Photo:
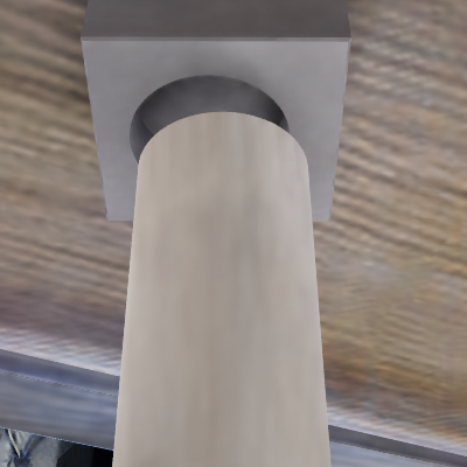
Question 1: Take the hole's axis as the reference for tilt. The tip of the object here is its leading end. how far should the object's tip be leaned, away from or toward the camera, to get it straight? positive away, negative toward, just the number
+5°

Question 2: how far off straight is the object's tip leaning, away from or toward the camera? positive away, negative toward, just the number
-5°

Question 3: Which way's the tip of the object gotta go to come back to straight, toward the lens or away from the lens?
Away

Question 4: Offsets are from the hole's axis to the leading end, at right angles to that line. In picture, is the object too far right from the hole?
Yes

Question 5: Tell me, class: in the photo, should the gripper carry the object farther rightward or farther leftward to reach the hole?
It should carry it farther leftward.

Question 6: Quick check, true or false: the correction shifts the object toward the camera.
False

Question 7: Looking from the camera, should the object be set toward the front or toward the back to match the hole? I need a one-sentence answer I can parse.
It should be set toward the back.
